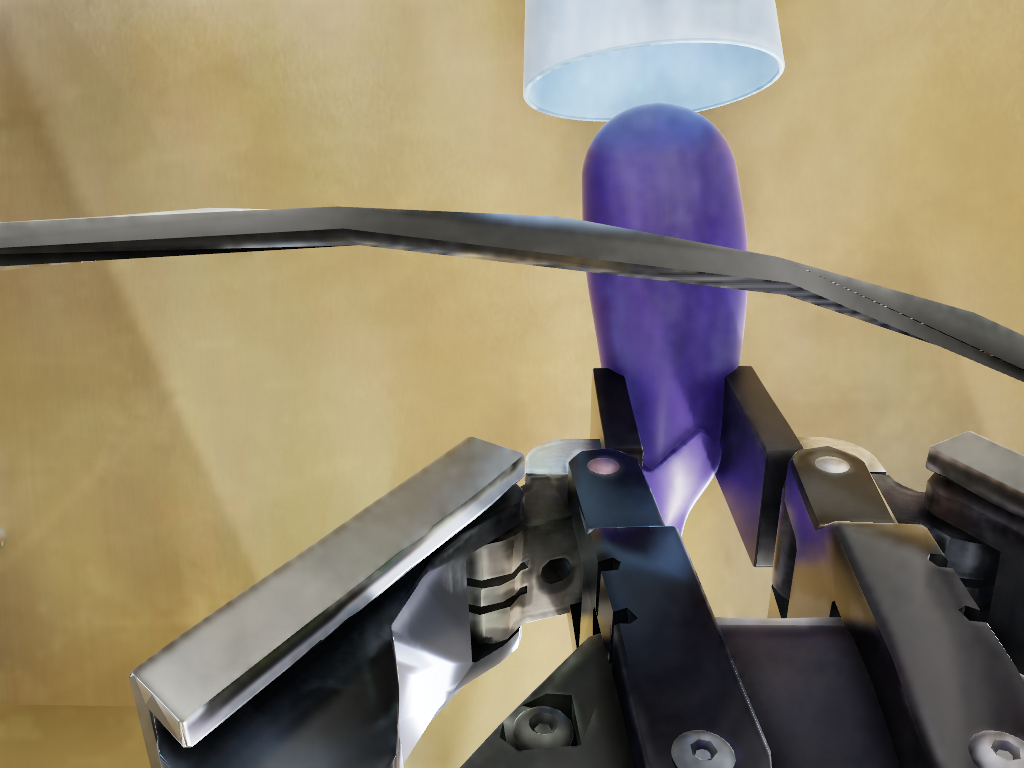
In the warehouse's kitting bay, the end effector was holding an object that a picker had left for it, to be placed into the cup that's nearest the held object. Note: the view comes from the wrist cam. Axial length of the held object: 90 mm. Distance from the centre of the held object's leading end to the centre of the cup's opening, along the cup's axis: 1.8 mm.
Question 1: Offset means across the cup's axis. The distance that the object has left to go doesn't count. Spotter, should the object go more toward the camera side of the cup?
Yes

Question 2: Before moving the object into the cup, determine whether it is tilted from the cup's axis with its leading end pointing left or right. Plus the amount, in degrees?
Left, 1°

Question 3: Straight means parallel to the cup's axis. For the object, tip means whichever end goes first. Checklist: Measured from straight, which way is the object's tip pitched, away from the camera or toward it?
The tip is pitched 4° away from the camera.

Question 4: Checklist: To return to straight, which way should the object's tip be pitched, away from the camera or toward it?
The tip should be pitched 4° toward the camera.
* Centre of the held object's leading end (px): (651, 106)
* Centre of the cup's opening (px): (651, 86)
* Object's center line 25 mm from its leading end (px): (660, 231)
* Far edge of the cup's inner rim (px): (652, 117)
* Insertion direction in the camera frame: [-0.06, -1.00, -0.04]
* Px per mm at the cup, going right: 5.4
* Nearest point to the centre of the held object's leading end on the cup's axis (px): (651, 96)
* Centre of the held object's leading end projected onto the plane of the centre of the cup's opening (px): (650, 97)
